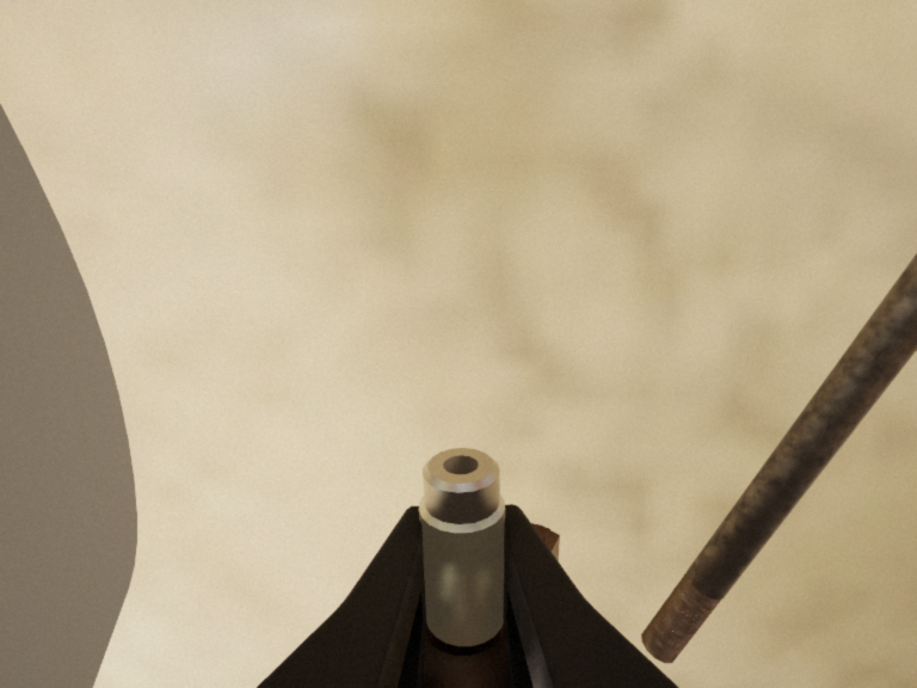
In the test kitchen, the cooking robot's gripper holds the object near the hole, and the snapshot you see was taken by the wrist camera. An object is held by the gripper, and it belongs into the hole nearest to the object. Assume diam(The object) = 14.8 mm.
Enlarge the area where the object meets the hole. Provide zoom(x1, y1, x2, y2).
zoom(280, 328, 640, 688)
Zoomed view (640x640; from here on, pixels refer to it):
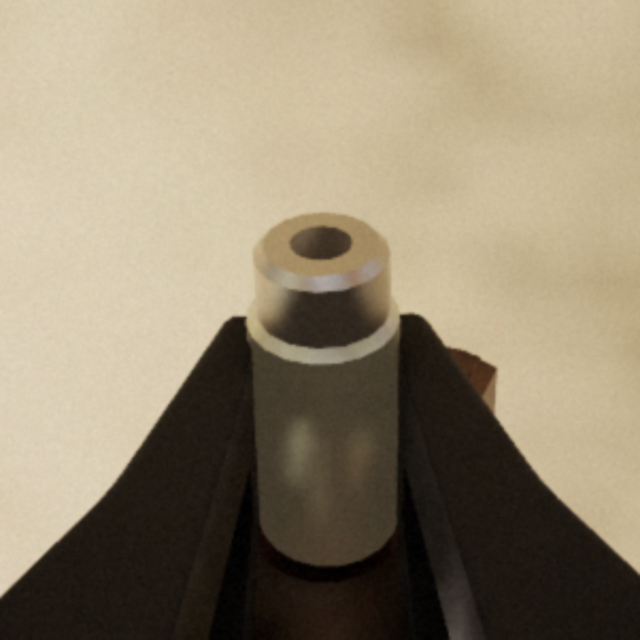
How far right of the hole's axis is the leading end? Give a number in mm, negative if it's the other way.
0.4
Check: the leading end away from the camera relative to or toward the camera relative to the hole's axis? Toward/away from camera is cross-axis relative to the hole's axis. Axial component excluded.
Toward
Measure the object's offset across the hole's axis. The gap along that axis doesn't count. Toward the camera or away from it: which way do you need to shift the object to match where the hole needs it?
Away
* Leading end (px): [329, 521]
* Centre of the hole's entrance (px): [325, 515]
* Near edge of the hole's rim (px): [325, 583]
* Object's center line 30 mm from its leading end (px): [322, 278]
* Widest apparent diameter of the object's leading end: 132 px
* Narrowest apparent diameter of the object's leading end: 105 px
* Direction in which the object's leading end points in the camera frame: [0.03, 0.94, 0.34]
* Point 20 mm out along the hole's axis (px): [323, 362]
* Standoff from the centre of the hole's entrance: 1.2 mm
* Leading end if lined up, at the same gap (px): [325, 506]
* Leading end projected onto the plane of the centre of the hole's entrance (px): [329, 530]
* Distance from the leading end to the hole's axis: 2.1 mm
